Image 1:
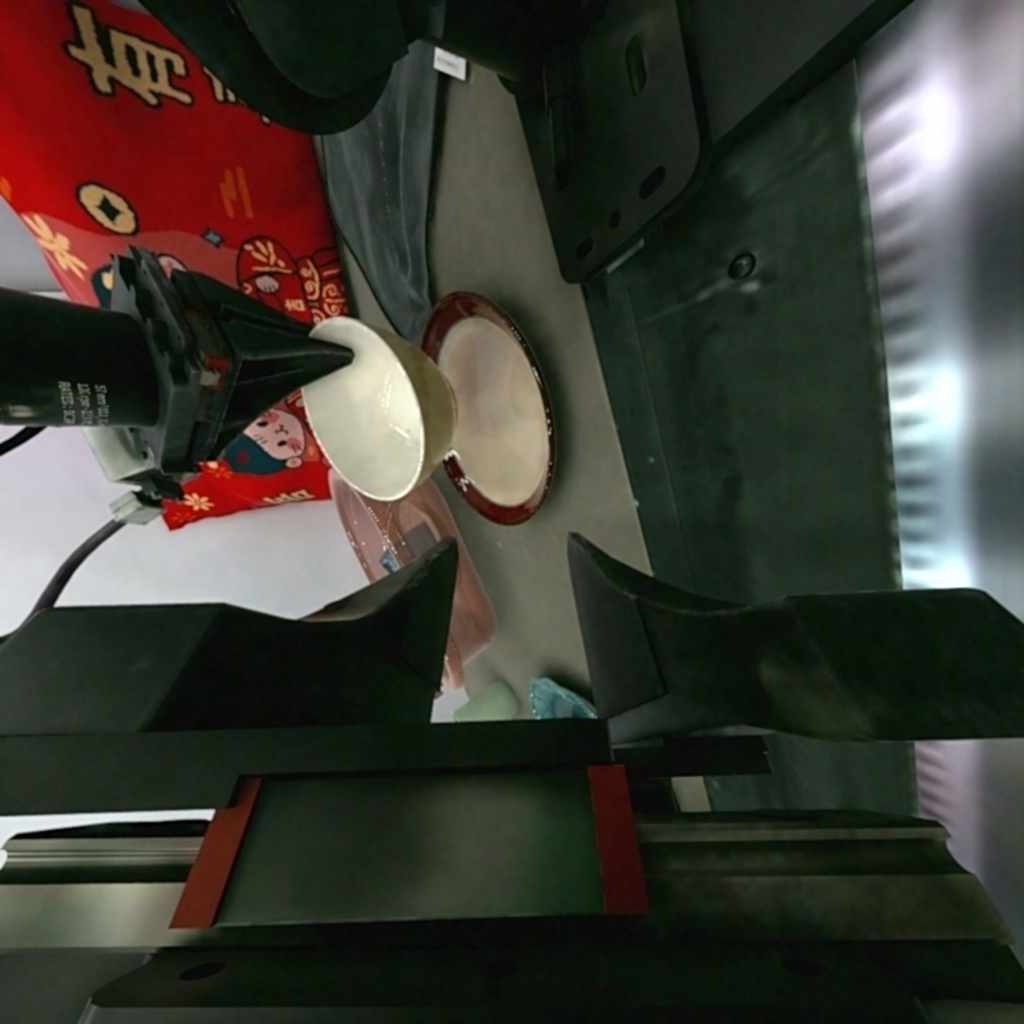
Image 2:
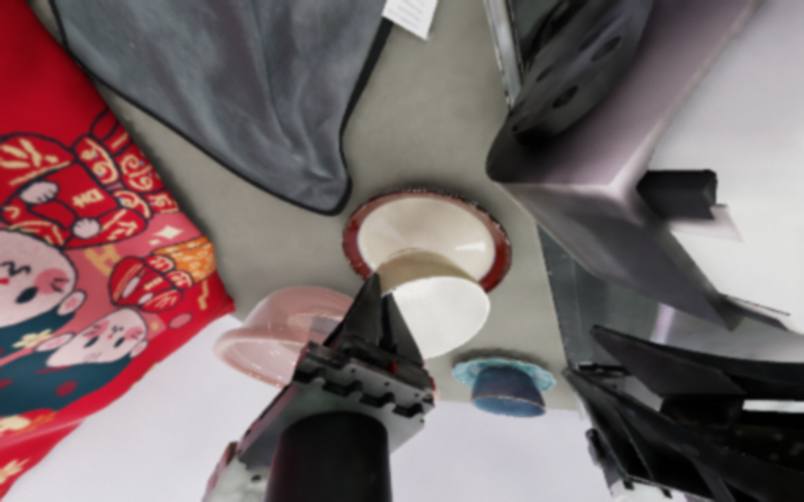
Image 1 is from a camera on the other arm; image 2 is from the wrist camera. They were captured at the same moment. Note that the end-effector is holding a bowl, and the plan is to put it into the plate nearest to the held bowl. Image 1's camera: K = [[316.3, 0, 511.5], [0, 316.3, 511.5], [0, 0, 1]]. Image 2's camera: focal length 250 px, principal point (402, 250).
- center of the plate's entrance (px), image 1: (472, 425)
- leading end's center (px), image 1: (424, 406)
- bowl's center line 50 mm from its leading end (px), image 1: (376, 415)
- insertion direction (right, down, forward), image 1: [0.77, -0.37, 0.52]
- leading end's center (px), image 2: (409, 273)
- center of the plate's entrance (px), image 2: (422, 261)
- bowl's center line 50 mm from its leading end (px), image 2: (420, 311)
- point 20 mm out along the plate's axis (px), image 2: (420, 274)
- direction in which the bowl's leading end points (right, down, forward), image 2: [-0.18, -0.63, 0.76]
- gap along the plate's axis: 38.7 mm
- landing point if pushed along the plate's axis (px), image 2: (414, 247)
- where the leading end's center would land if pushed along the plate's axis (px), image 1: (463, 397)

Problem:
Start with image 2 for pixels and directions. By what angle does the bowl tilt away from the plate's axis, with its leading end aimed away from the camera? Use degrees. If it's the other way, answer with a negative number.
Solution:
10

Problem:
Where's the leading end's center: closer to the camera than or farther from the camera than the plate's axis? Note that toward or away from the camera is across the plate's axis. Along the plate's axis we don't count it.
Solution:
closer

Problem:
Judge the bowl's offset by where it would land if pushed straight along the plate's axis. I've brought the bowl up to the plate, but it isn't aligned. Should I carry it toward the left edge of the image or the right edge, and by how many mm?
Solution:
The right edge, 12.1 mm

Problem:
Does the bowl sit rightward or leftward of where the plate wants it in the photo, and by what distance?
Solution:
Leftward, 12.1 mm

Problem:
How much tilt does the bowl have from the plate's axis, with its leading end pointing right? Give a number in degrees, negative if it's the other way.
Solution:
-20

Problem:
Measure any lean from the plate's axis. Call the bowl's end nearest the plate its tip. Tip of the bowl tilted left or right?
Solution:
Left
